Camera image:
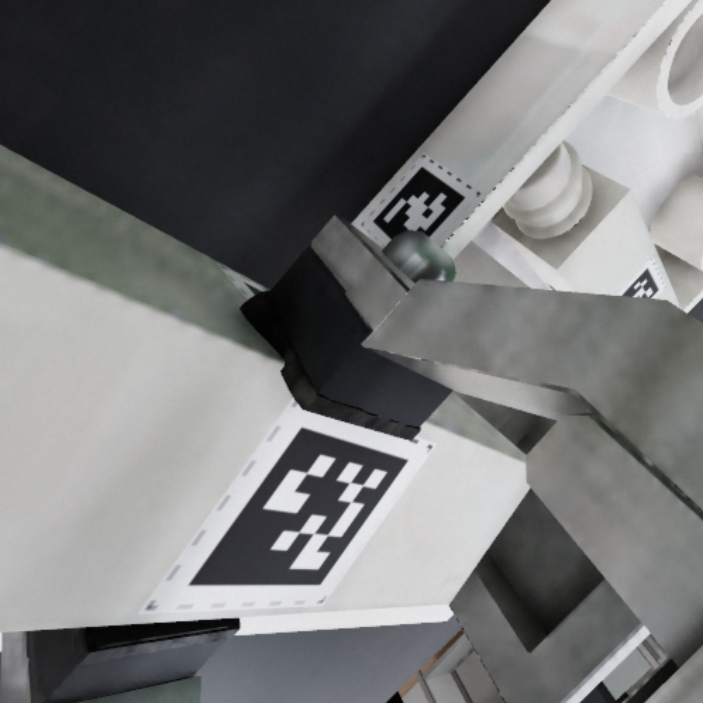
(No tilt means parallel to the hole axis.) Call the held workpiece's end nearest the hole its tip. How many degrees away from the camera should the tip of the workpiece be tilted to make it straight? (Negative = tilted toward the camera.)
2°
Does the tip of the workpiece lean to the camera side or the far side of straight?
It leans to the camera side, by 2°.
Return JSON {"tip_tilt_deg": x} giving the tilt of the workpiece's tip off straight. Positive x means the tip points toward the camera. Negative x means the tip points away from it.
{"tip_tilt_deg": 2}
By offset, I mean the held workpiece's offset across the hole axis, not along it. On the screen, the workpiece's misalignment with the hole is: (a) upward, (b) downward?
(a) upward
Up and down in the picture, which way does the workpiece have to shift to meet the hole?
Down
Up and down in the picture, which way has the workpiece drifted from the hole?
Up
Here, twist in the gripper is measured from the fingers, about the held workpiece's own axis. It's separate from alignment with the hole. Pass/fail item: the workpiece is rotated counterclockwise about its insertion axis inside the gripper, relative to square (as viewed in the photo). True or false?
True
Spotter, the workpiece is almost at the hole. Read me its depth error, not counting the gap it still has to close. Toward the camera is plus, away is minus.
-13.0 mm
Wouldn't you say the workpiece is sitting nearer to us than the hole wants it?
No
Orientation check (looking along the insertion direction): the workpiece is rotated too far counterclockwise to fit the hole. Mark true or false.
True
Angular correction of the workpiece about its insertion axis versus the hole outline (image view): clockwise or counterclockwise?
clockwise
